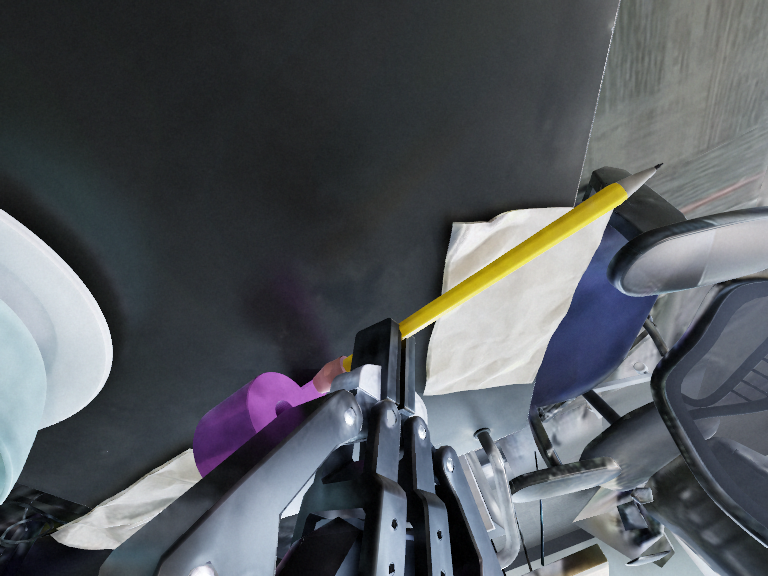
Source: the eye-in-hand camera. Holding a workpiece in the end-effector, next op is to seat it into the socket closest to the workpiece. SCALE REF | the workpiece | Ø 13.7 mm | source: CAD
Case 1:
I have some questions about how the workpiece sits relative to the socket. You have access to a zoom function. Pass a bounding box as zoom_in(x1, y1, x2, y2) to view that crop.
zoom_in(250, 330, 380, 460)
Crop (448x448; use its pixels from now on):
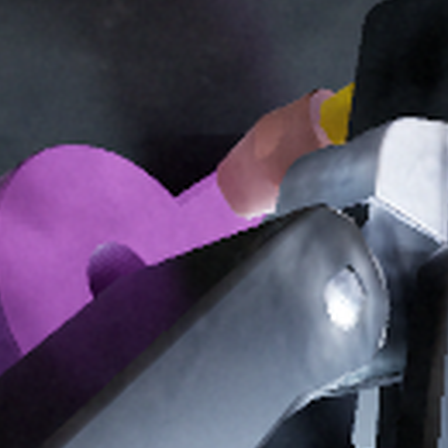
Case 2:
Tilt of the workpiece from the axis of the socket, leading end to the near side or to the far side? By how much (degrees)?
far side, 9.2°
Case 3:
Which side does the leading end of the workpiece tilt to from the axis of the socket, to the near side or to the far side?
far side
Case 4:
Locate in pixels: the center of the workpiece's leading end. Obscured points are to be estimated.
(229, 194)
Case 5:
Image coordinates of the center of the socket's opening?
(124, 287)
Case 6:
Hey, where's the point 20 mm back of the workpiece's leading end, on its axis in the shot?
(326, 132)
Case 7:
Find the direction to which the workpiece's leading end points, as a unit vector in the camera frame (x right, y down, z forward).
[-0.76, 0.55, 0.36]
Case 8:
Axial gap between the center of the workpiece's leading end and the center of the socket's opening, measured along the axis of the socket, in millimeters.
23.2 mm
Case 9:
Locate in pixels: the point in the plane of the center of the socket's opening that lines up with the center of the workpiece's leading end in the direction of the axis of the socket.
(113, 273)
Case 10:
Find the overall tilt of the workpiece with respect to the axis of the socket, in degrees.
9.3°
